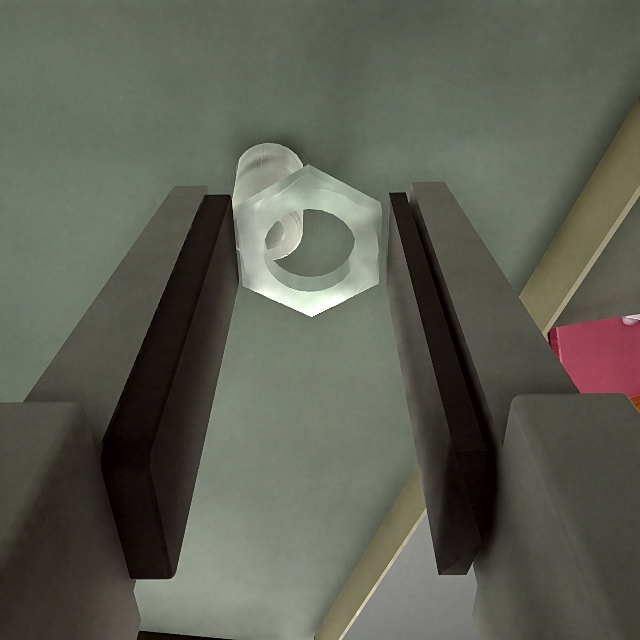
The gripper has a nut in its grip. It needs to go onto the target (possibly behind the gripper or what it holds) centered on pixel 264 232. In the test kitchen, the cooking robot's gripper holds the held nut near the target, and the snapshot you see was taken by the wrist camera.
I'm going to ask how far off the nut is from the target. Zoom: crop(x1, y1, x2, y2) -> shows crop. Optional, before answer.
crop(180, 30, 460, 310)
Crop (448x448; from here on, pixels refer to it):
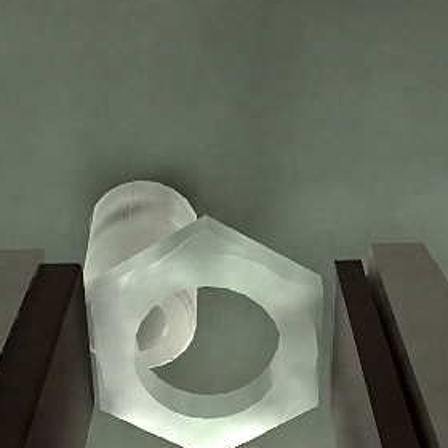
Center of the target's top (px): (135, 324)
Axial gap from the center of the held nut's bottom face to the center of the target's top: 11 mm
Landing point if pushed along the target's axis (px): (208, 260)
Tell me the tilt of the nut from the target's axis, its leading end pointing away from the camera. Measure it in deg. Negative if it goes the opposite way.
7
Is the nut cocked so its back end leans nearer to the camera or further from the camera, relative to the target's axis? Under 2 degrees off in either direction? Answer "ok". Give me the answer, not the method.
Nearer
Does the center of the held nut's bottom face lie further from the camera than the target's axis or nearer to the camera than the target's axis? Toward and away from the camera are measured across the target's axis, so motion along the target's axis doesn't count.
Nearer
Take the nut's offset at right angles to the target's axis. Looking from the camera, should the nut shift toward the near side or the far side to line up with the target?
Far side
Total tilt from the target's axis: 7 degrees
